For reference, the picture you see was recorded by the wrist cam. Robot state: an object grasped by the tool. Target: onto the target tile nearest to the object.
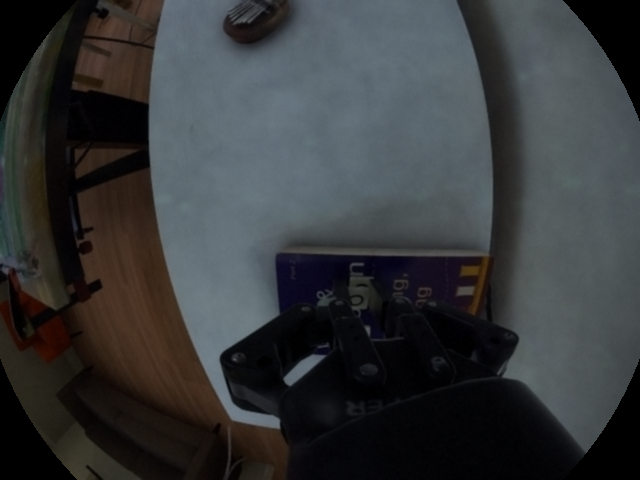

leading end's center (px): (355, 296)
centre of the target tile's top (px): (361, 289)
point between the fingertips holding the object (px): (356, 291)
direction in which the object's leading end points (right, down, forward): [0.00, -0.42, 0.91]
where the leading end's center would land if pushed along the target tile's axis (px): (354, 291)
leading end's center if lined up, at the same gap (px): (362, 295)

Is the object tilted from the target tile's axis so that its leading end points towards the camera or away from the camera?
towards

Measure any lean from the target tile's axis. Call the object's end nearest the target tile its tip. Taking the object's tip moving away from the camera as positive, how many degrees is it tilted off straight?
-11.2°

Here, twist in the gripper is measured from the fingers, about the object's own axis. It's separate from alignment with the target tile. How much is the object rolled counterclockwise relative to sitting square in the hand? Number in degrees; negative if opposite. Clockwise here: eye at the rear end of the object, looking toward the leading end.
-0.4

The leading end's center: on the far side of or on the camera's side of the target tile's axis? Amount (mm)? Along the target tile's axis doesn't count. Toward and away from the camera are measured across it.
0.6 mm to the far side

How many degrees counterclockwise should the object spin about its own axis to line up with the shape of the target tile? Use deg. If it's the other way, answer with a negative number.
1.9

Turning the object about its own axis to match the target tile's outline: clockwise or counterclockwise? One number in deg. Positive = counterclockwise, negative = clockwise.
1.9

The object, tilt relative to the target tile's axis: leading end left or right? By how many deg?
4.3° left
